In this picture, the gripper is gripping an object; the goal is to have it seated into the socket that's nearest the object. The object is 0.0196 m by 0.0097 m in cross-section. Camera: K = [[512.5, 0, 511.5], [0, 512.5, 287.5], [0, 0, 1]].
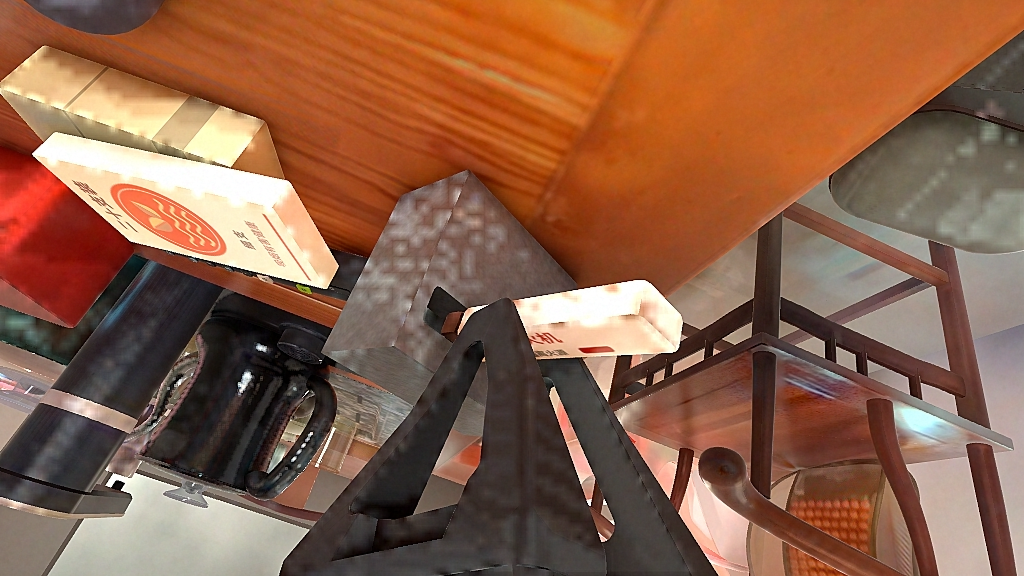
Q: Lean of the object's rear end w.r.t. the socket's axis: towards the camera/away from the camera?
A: towards
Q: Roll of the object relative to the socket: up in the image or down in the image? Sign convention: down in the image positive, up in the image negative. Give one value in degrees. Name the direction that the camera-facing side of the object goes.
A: 1
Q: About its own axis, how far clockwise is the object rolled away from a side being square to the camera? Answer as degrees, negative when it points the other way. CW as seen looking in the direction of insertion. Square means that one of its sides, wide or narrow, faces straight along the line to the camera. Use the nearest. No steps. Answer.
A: 32
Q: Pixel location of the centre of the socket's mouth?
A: [453, 320]
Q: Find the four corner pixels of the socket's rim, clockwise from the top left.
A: [436, 283], [482, 320], [470, 355], [421, 320]
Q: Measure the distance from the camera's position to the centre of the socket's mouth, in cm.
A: 17.1 cm
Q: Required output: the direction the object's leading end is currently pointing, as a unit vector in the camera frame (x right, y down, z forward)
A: [-0.70, 0.13, 0.70]
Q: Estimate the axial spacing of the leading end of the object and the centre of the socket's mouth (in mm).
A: 3.0
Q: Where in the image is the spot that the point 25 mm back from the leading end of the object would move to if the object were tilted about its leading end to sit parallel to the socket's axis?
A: [521, 331]
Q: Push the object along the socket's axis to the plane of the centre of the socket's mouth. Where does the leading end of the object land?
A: [455, 337]
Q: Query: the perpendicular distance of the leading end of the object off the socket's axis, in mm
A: 5.7
